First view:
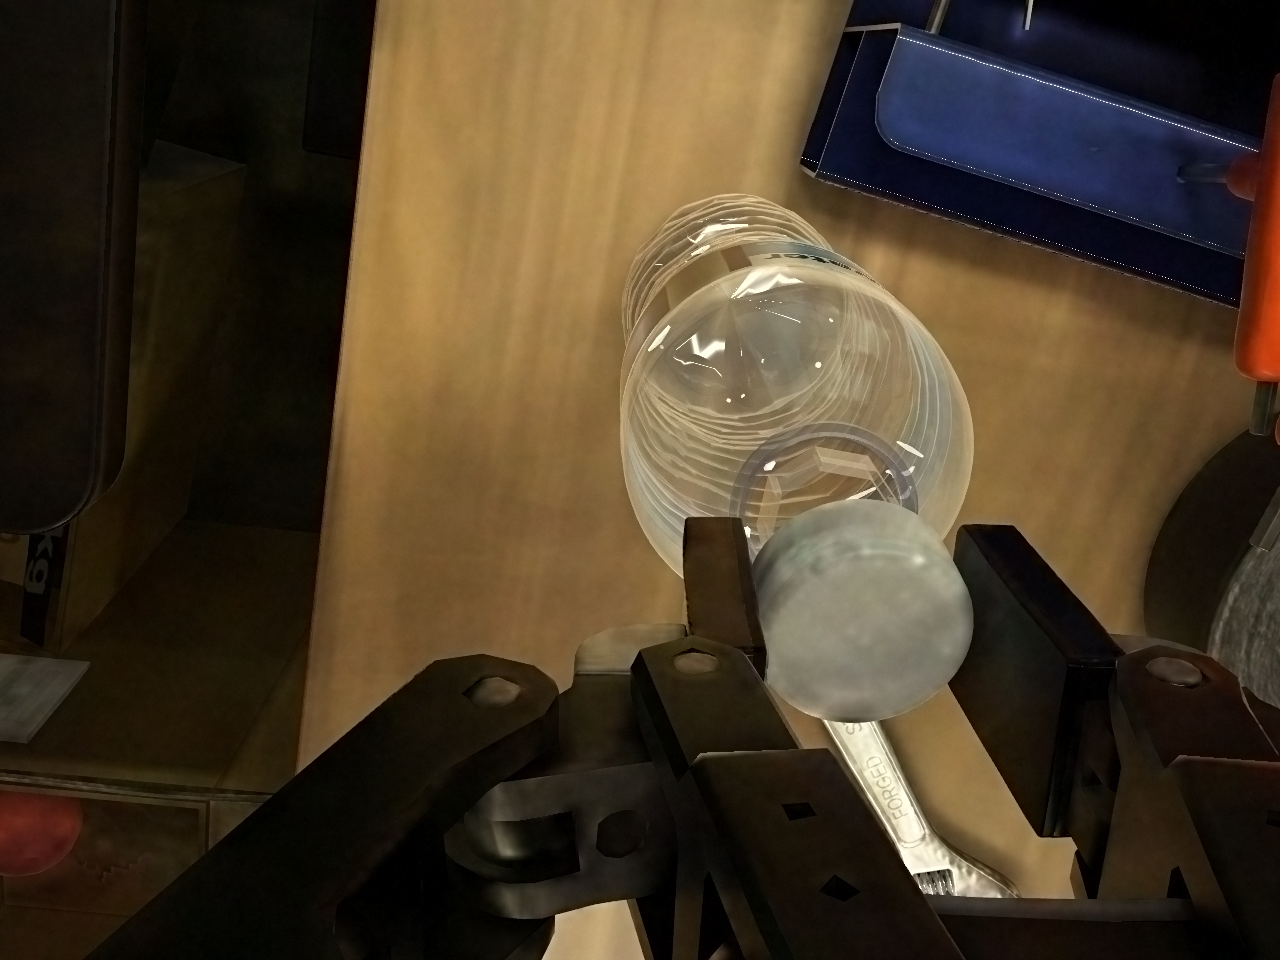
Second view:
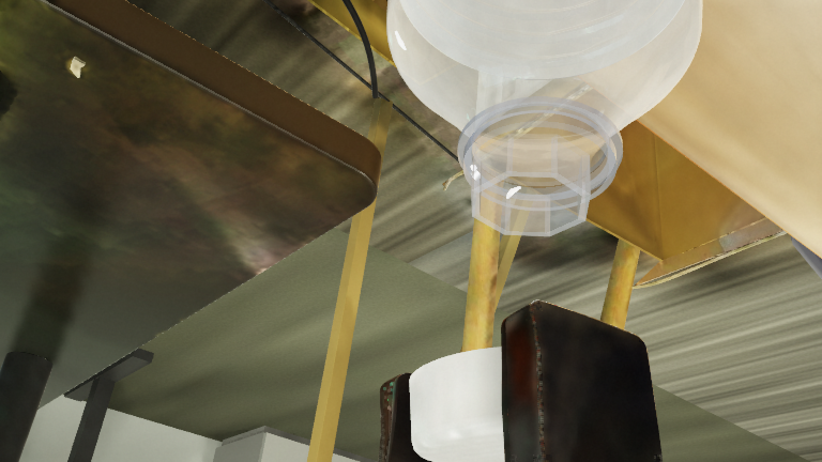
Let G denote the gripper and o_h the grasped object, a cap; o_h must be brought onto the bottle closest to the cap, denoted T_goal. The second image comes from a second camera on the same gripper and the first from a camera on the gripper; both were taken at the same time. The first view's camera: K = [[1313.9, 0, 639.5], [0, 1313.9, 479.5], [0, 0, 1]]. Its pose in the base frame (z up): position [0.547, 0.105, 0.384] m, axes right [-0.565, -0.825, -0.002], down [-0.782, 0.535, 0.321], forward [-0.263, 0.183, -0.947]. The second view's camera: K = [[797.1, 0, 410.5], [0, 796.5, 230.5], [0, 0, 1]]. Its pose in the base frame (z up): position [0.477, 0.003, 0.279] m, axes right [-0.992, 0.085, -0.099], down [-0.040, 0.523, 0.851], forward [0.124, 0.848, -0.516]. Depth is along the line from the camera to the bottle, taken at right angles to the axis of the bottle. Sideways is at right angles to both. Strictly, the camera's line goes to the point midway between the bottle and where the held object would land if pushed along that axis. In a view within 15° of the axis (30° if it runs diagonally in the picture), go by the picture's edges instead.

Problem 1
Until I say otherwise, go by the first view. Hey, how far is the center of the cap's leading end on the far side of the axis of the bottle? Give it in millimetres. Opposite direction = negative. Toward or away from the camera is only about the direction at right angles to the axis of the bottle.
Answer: -5
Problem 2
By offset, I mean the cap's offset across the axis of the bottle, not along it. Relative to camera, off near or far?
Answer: Near
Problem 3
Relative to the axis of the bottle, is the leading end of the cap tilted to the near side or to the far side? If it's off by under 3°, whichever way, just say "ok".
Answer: Near side
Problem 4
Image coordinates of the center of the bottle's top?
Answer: (832, 530)
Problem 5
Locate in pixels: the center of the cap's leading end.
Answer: (848, 590)
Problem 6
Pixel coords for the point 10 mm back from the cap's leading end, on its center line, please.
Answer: (862, 638)
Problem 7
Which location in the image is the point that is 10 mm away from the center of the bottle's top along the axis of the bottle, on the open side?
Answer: (842, 555)
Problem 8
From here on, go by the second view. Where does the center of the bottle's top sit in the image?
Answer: (529, 206)
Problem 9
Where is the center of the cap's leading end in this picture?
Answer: (494, 374)
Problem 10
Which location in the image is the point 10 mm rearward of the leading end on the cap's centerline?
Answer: (502, 439)
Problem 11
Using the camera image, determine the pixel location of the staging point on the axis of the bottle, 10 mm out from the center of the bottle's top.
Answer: (528, 255)
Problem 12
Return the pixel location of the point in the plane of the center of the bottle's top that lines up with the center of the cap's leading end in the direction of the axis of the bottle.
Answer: (502, 204)
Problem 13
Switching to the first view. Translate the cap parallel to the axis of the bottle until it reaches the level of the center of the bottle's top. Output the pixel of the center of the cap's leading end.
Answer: (817, 505)
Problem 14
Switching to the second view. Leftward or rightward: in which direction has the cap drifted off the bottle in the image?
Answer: Leftward
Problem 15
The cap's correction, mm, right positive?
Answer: 5 mm
